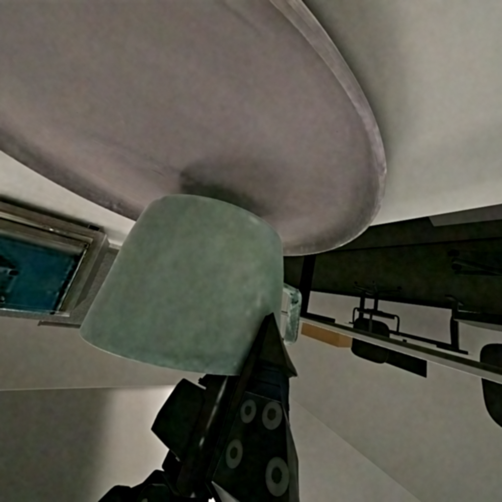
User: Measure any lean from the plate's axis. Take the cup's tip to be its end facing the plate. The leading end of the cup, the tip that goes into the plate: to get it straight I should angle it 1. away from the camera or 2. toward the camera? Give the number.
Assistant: 2
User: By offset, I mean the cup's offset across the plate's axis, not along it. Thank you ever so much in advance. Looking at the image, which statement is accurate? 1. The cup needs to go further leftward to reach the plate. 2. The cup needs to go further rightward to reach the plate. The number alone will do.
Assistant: 1
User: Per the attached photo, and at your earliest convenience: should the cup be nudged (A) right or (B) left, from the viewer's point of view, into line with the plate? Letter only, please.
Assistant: B
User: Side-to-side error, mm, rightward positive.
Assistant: 30.3 mm
